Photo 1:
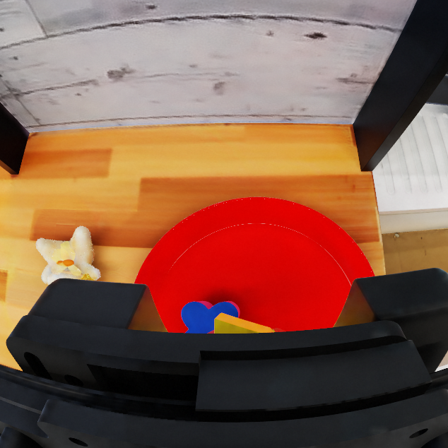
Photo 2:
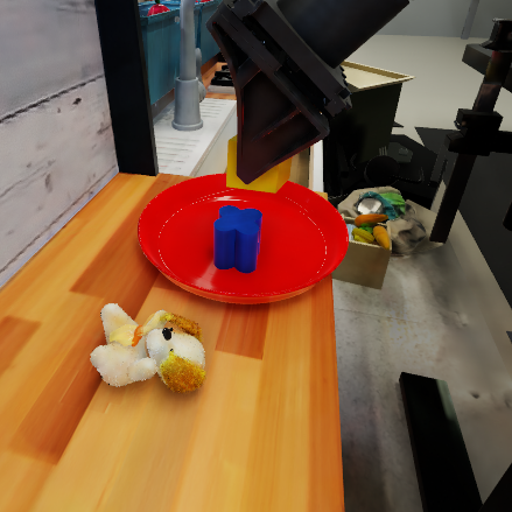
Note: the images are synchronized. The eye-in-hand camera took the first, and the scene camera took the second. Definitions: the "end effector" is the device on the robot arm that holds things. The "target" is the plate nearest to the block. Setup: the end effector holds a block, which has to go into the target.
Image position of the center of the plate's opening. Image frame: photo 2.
(241, 219)
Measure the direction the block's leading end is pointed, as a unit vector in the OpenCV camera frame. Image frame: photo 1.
[0.03, 0.36, 0.93]
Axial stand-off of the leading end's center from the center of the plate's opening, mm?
44 mm
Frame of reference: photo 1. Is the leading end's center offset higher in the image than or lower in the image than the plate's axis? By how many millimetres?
14 mm lower
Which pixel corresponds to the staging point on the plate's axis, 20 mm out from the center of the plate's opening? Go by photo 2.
(242, 200)
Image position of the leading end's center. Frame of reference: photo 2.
(258, 182)
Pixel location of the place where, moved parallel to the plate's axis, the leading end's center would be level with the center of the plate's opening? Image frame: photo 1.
(244, 343)
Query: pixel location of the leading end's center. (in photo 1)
(246, 354)
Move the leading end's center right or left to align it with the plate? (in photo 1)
right
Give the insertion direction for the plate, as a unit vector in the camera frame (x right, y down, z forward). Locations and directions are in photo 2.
[-0.01, 0.88, 0.47]
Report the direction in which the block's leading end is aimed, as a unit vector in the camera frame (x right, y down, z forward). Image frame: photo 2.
[-0.02, 0.88, 0.48]
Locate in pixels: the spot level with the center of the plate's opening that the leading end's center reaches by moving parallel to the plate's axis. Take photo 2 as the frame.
(255, 227)
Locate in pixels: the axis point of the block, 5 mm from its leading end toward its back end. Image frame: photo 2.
(259, 177)
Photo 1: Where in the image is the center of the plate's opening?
(258, 323)
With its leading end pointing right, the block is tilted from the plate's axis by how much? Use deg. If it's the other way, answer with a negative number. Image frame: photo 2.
-1
